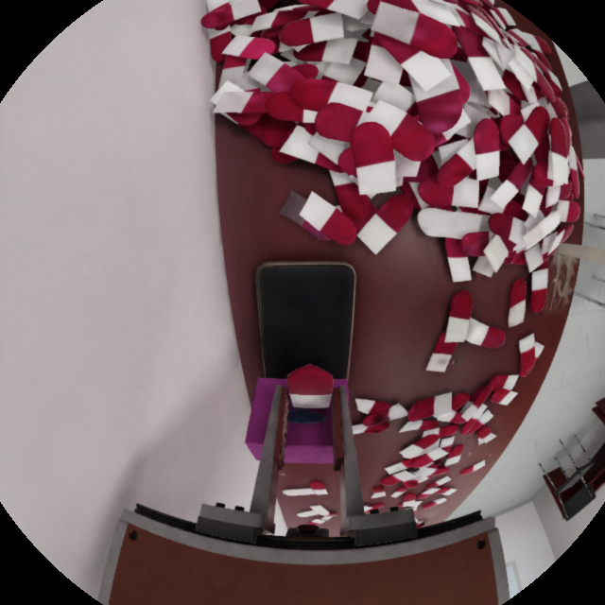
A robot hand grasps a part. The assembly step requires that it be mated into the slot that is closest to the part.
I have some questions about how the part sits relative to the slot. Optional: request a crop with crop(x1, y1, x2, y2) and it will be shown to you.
crop(240, 320, 360, 440)
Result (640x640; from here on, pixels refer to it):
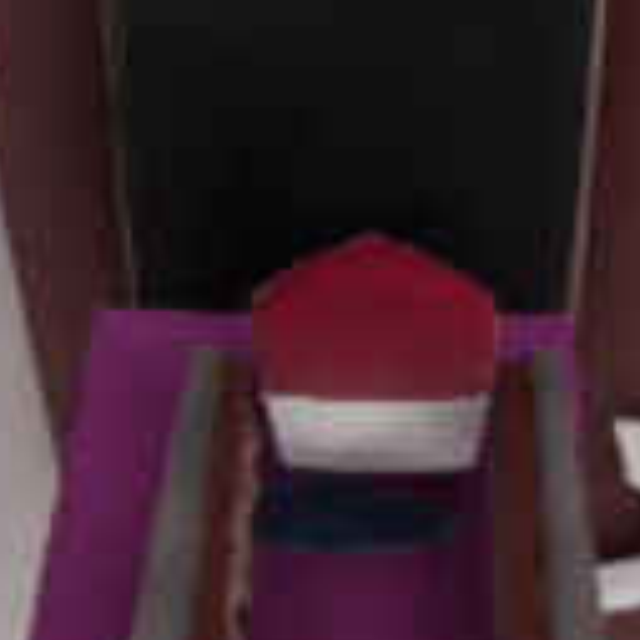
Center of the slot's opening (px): [320, 510]
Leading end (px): [378, 453]
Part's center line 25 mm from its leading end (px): [375, 376]
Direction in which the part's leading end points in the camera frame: [0.04, 0.68, 0.73]
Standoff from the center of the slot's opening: 3.0 mm
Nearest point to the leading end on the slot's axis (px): [318, 499]
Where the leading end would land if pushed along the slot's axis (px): [378, 465]

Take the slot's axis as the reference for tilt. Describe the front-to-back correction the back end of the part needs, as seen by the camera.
Leaning away from the camera

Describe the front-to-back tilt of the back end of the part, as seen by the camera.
Leaning toward the camera

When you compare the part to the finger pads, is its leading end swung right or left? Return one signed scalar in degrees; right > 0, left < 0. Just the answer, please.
0.1

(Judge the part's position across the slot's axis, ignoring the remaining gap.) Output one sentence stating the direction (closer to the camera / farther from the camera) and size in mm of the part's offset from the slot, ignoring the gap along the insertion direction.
The part is 5.9 mm farther from the camera.

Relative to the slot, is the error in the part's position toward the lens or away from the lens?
Away from the lens
